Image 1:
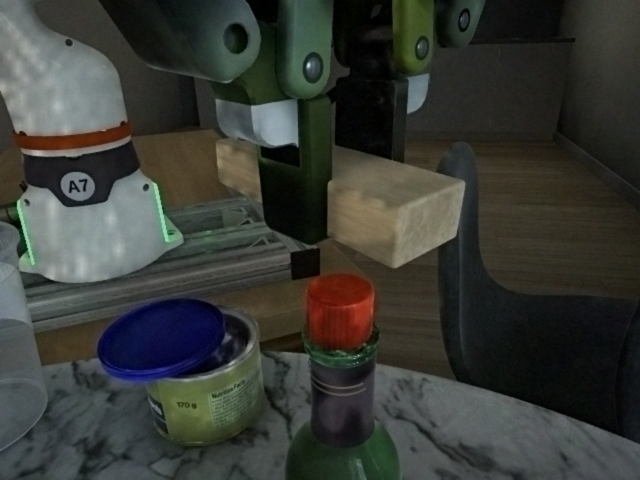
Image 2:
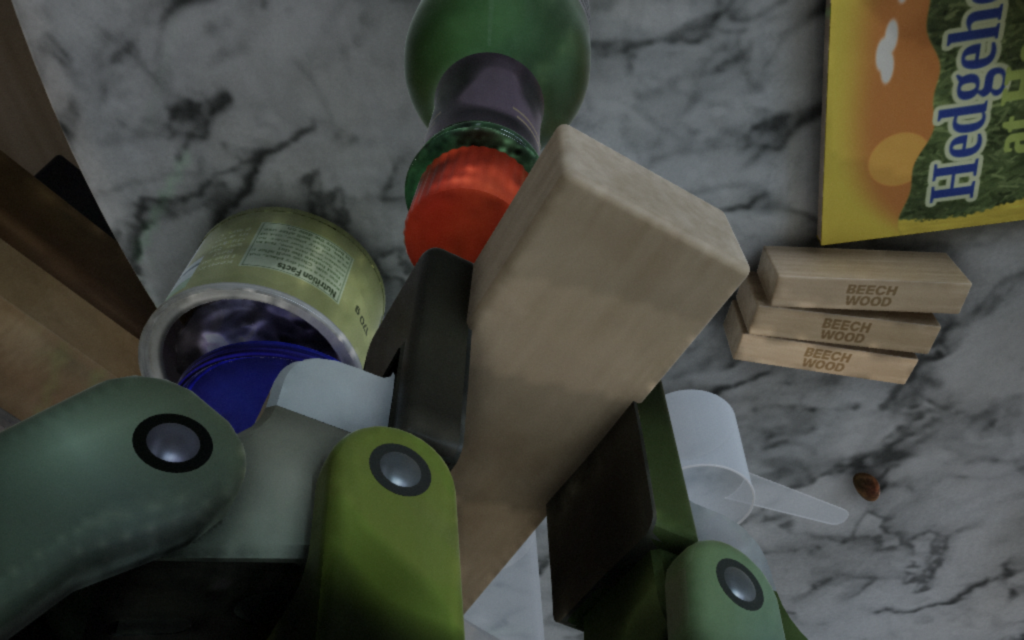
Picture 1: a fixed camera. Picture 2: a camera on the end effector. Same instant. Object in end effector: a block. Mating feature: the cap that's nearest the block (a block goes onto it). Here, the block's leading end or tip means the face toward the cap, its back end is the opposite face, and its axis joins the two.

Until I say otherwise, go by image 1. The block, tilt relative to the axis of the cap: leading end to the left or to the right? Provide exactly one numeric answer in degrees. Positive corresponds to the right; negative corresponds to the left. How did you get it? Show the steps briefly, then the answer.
Leading end at (323, 209)
10 mm back along its center line: (323, 176)
If it were straight, that would be at (322, 176)
The difference has a component of 0.7 px to the right
At about 3.49 px/mm, that's 0.7 / 3.49 = 0.2 mm
Its back end leans asin(0.2 / 10) = 1° that way, so its leading end points to the left
Answer: -1
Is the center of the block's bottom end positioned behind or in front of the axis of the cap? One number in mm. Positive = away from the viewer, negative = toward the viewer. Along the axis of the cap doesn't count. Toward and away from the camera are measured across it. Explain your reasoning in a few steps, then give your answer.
Image 1: leading end at (323, 209), cap at (340, 288)
Image 2: leading end at (502, 373), cap at (468, 245)
Let g be the gap along the axis, d the offset away from image 1's camera, and s the offset to the right in image 1
s ≈ -5.0 mm
In image 1 it looks 23.3 mm out along the axis: 0.86 g + 0.51 d + 0.01 s = 23.3
In image 2 it looks 7.6 mm across the axis (right is positive): -0.89 d - 0.45 s = 7.6
Solving: g = 30.7 mm, d = -6.0 mm
Answer: -6.0
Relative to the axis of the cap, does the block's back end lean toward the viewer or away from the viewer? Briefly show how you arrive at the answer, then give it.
If it were straight, the block would be seen about 69° from end-on
It's seen about 67° from end-on
Its back end leans 69 - 67 = 2° toward the viewer, so its leading end points away from the viewer
Answer: toward
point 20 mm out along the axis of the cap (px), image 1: (339, 233)
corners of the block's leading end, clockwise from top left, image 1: (219, 186), (278, 170), (457, 237), (395, 272)
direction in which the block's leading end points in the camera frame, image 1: [0.01, 0.89, 0.46]
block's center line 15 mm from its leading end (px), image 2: (501, 443)
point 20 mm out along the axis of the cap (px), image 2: (458, 312)
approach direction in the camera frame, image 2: [0.04, -0.59, 0.80]
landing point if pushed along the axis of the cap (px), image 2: (510, 260)
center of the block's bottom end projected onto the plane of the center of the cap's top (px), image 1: (325, 297)
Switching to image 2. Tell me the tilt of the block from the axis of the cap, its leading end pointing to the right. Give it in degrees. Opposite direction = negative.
-2
